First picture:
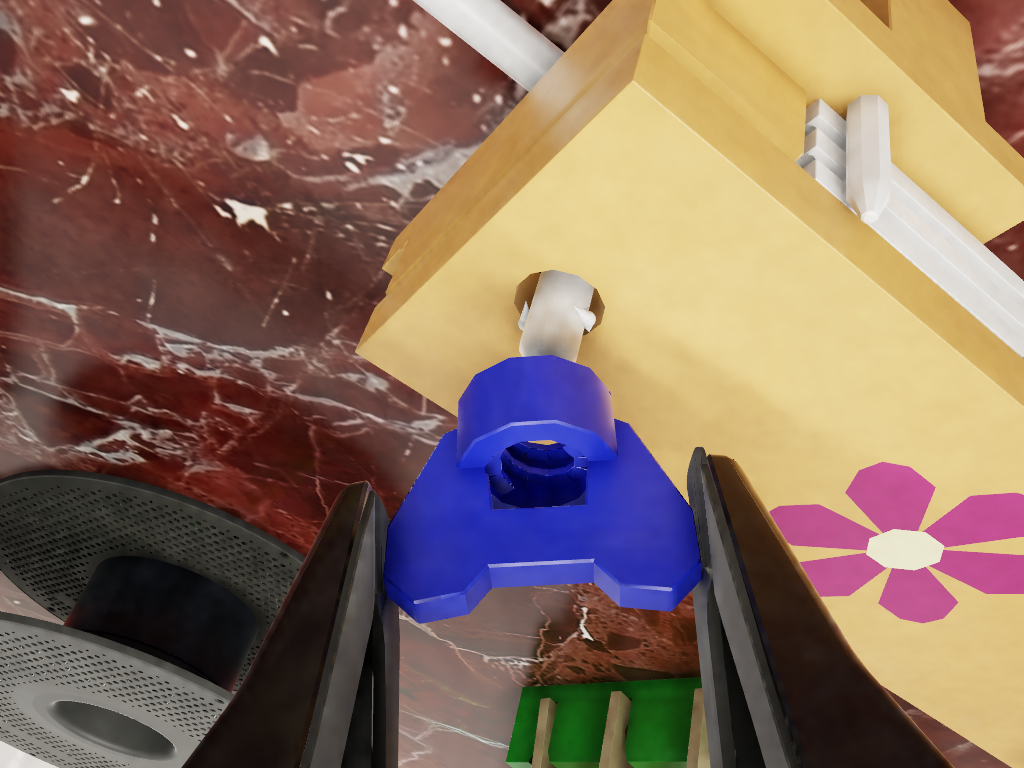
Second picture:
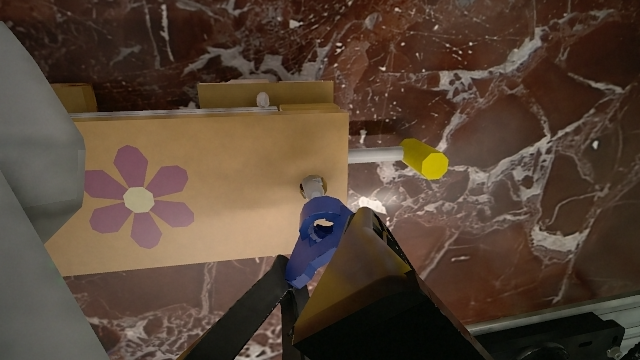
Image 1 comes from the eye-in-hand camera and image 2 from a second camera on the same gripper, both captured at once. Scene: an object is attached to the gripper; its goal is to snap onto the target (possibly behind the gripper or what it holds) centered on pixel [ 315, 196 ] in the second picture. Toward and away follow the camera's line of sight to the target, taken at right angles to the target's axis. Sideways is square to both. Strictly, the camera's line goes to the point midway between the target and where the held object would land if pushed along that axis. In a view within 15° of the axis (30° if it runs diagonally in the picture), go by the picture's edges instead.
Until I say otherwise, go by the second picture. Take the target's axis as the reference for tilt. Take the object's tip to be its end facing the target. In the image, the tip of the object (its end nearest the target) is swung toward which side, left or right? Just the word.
right
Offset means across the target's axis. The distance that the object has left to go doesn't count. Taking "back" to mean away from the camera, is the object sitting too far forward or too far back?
too far back
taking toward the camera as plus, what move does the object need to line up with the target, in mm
+4.7 mm
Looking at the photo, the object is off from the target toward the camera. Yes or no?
No
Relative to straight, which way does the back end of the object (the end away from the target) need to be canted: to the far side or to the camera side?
Camera side
